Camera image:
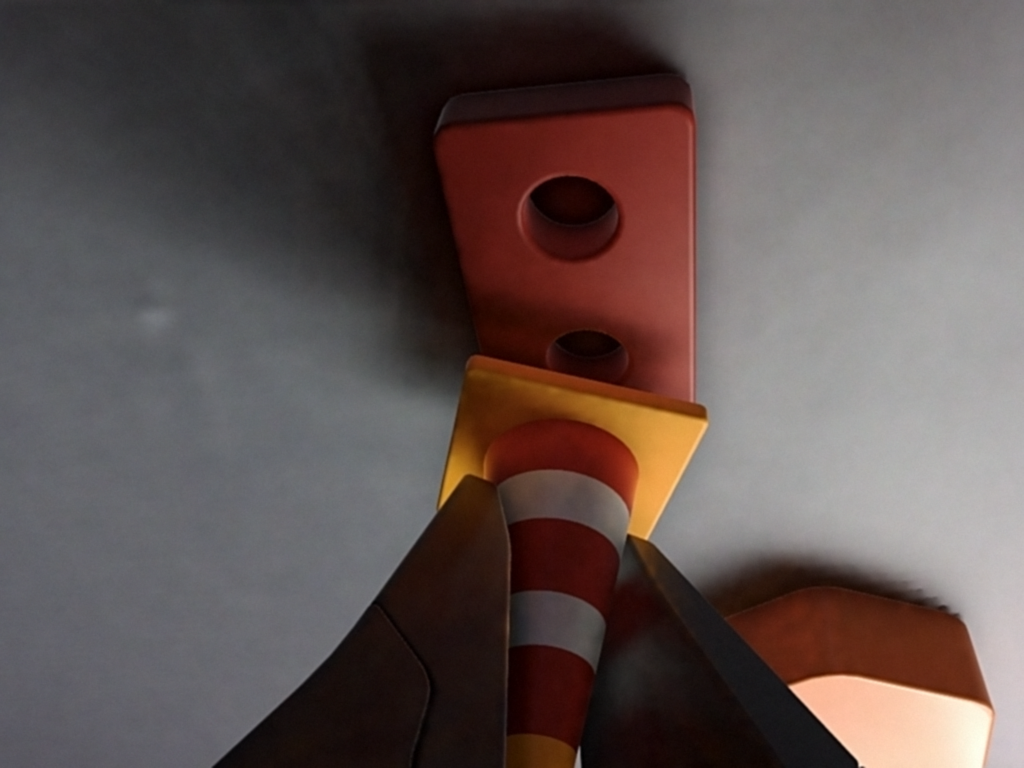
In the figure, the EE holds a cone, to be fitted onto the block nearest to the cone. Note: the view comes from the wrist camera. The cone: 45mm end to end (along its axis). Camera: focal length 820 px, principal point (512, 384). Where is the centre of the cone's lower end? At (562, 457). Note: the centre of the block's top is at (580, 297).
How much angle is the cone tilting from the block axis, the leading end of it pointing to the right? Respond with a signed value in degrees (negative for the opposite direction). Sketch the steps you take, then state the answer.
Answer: Leading end at (562, 457)
30 mm back along its center line: (541, 684)
If it were straight, that would be at (543, 686)
The difference has a component of 2.1 px to the left
At about 10.16 px/mm, that's 2.1 / 10.16 = 0.2 mm
Its back end leans asin(0.2 / 30) = 0° that way
So: 0

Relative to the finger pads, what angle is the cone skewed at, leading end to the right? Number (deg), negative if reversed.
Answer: 0

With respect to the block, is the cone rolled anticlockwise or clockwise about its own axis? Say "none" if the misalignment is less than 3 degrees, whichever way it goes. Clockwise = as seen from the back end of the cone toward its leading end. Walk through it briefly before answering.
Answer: Across its leading end, its midline runs from (452, 433) to (670, 480)
Matched to the block, that would run from (453, 459) to (676, 454)
So it's rolled about 20° clockwise
So: Clockwise

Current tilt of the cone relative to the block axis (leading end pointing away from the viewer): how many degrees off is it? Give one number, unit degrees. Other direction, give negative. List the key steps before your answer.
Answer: If it were straight, the cone would be seen about 49° from end-on
It's seen about 48° from end-on
Its back end leans 49 - 48 = 1° toward the viewer, so its leading end points away from the viewer
So: +1

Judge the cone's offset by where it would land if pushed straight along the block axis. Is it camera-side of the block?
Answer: No.

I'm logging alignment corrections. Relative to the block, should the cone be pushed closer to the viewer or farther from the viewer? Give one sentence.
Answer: It should be pushed closer to the viewer.

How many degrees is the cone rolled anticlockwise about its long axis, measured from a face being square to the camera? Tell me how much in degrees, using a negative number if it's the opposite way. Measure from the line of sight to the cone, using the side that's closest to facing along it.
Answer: -10

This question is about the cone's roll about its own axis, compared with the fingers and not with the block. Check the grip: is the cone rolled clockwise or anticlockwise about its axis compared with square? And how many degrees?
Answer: Anticlockwise, 13 degrees

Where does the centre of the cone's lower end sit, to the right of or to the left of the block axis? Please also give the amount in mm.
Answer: Left, 0.6 mm

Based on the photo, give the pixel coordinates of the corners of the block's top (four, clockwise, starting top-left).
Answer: (424, 129), (695, 100), (699, 425), (500, 432)

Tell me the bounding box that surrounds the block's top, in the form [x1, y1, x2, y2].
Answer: [424, 100, 699, 432]

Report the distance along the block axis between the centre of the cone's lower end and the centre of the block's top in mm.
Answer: 5.2 mm

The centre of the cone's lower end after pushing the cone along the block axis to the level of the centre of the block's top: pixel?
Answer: (564, 426)
